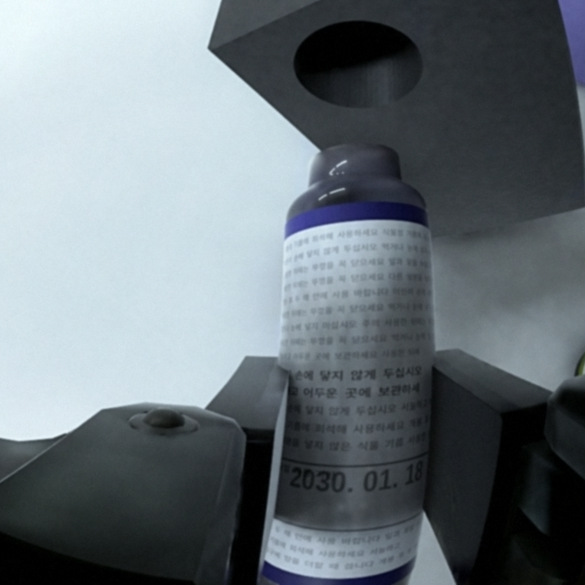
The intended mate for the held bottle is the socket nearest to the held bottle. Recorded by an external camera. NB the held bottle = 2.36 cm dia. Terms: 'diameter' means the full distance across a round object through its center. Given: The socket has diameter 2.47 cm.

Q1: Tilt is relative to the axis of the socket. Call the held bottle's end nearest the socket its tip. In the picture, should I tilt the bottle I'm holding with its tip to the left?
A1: No
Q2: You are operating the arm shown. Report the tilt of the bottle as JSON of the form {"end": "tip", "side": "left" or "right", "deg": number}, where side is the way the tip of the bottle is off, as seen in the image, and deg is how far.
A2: {"end": "tip", "side": "left", "deg": 7}
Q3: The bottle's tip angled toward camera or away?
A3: toward
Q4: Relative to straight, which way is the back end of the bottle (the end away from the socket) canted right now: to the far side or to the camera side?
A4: Far side
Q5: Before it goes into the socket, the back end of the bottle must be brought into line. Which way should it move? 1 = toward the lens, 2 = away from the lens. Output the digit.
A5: 1
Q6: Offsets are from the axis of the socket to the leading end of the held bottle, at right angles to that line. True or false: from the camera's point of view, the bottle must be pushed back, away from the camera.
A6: False
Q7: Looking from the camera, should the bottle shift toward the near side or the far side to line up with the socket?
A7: Near side
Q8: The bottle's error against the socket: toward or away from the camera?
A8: Away
